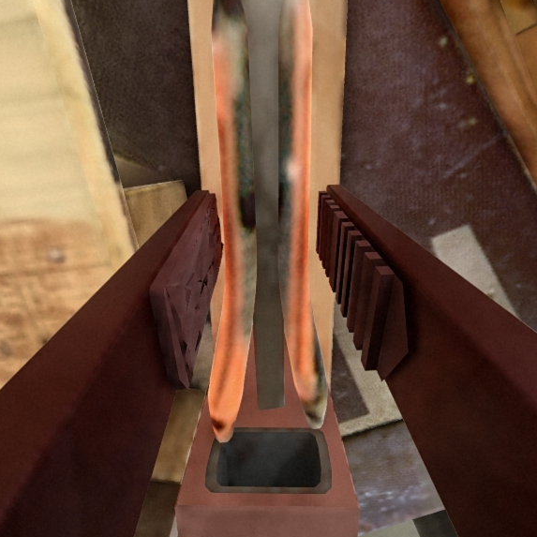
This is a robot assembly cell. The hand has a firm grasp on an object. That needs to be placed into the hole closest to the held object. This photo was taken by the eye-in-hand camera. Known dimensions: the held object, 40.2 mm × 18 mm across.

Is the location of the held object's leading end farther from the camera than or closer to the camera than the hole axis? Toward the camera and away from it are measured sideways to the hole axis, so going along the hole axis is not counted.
closer
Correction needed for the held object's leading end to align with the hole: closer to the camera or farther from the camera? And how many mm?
4.0 mm farther
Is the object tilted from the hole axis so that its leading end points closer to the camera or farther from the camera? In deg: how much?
5 degrees farther
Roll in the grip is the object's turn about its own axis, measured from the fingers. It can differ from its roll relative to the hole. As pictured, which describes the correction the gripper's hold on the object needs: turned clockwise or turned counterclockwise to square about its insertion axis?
It needs to be turned clockwise.
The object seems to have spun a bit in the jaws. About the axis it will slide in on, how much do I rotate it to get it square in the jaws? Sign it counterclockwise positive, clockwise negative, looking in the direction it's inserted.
-5°
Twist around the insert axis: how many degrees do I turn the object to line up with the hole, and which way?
7°, clockwise
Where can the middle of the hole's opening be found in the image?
(269, 456)
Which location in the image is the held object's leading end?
(268, 407)
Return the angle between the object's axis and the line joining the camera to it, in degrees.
35
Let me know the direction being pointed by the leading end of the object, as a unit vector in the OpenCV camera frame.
[0.02, 0.96, 0.29]
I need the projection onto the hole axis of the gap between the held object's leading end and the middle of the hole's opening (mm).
29.3
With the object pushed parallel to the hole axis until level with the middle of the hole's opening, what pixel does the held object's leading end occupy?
(269, 468)
